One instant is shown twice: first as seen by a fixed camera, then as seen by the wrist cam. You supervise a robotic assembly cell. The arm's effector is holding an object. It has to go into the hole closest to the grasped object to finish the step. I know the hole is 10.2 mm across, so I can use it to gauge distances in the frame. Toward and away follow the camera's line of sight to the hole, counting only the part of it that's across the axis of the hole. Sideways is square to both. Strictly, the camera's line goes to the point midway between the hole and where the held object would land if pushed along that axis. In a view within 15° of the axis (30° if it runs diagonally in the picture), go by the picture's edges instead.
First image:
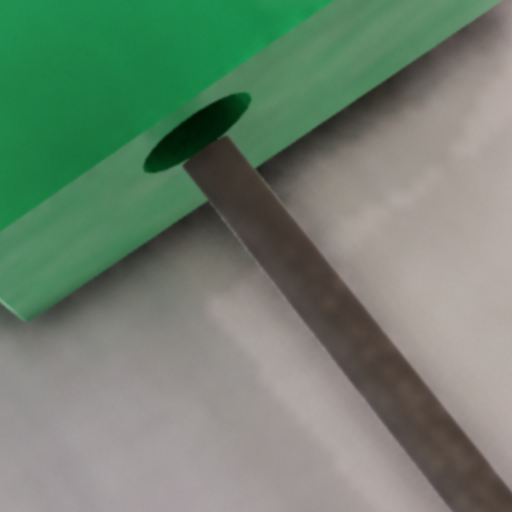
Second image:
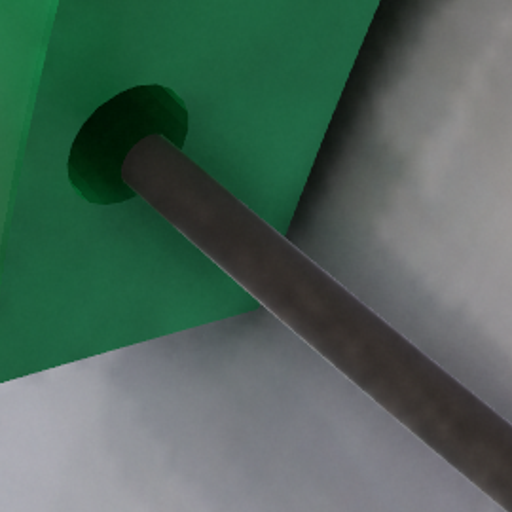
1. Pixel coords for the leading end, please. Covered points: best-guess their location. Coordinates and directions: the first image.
[205, 151]
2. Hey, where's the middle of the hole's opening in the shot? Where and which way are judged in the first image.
[197, 133]
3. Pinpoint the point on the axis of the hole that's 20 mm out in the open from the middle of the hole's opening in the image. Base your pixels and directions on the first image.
[364, 335]
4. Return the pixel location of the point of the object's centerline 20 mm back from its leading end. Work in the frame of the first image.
[369, 359]
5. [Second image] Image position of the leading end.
[144, 159]
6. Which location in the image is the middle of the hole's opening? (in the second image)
[129, 146]
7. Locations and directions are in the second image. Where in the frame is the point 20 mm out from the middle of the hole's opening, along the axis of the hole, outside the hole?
[293, 320]
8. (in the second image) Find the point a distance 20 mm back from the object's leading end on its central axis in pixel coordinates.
[340, 327]
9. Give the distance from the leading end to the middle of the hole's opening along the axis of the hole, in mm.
1.4
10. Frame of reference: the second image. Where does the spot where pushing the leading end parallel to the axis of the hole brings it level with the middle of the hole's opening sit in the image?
[135, 149]
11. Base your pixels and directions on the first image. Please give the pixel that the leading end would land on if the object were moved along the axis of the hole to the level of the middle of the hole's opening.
[194, 137]
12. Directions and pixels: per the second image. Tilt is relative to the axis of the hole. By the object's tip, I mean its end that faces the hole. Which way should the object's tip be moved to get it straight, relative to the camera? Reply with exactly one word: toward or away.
away
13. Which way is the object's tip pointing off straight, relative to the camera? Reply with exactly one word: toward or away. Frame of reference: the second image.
toward
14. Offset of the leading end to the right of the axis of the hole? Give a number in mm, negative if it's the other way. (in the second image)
0.2
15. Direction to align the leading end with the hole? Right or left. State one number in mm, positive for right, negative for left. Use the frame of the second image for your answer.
-0.2
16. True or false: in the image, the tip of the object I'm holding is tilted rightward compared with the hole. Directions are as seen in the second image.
False
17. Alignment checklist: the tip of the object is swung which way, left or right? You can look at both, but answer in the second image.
left
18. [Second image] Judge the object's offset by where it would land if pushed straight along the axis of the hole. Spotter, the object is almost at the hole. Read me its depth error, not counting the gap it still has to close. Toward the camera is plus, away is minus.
-0.7 mm
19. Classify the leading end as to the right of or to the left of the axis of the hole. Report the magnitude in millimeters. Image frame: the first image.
0.4 mm left
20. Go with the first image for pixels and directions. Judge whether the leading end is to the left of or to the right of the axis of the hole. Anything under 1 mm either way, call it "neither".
neither
